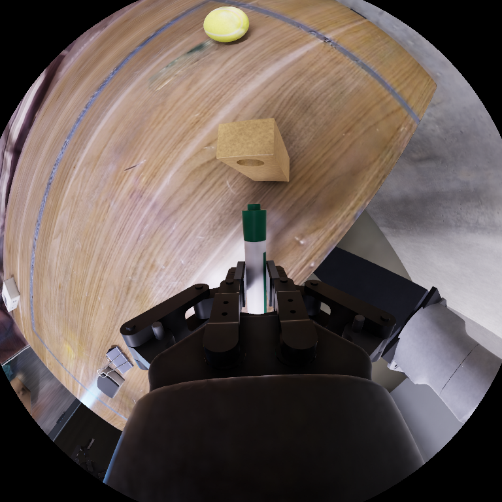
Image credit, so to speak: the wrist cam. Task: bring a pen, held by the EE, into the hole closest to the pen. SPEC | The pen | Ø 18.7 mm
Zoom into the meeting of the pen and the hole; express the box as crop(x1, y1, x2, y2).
crop(160, 120, 340, 300)
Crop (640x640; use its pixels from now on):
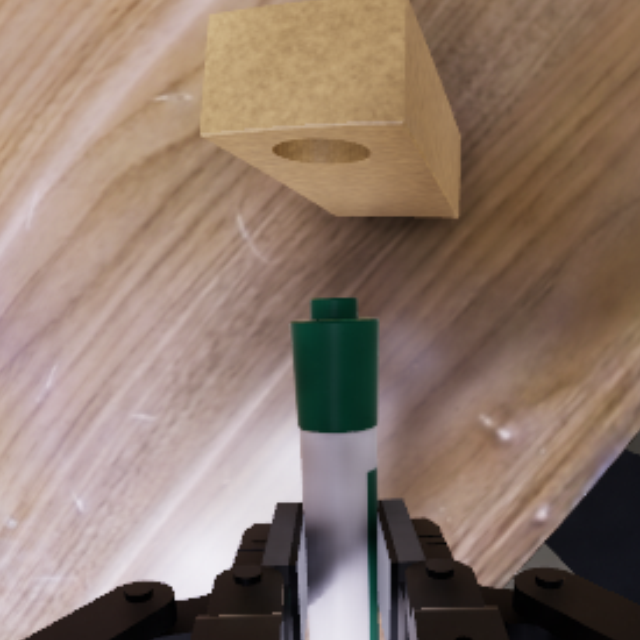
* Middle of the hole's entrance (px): (321, 151)
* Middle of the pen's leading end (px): (333, 297)
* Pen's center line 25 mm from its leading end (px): (337, 415)
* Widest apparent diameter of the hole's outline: 99 px
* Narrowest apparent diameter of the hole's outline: 25 px
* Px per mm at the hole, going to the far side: 1.2
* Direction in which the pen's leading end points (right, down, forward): [-0.04, -0.97, -0.25]
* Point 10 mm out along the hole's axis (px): (319, 196)
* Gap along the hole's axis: 31.4 mm
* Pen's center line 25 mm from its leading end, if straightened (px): (329, 416)
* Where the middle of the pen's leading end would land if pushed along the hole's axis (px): (339, 152)
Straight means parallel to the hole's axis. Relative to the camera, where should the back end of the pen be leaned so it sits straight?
Toward the camera
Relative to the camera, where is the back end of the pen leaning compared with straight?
Away from the camera
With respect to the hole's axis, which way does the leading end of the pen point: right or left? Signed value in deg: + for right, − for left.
-4
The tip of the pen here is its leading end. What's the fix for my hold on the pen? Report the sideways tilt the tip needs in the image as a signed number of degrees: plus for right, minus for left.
4°
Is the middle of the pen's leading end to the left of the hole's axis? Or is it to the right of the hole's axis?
Right
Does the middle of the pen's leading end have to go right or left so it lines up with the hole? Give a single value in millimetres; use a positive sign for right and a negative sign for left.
-3.7
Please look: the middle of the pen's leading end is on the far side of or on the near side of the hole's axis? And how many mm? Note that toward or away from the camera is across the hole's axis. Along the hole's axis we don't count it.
0.1 mm to the far side
